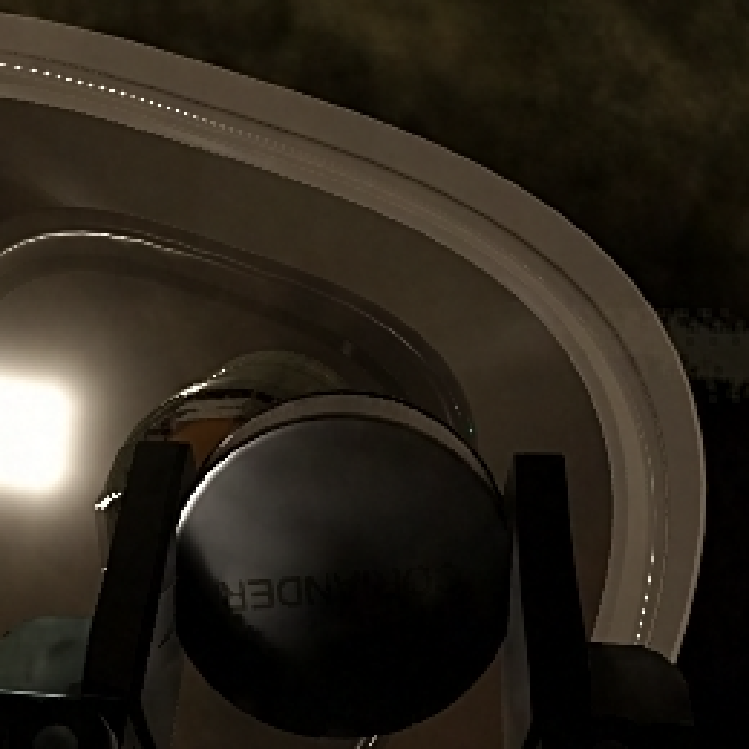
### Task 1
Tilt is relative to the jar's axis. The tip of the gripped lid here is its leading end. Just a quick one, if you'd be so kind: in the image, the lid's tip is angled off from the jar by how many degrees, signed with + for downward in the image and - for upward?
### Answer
-3°

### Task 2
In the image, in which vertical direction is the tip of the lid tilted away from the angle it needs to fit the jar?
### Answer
Up

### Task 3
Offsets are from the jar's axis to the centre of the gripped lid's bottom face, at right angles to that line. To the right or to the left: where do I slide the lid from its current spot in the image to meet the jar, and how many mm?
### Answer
To the left, 18 mm
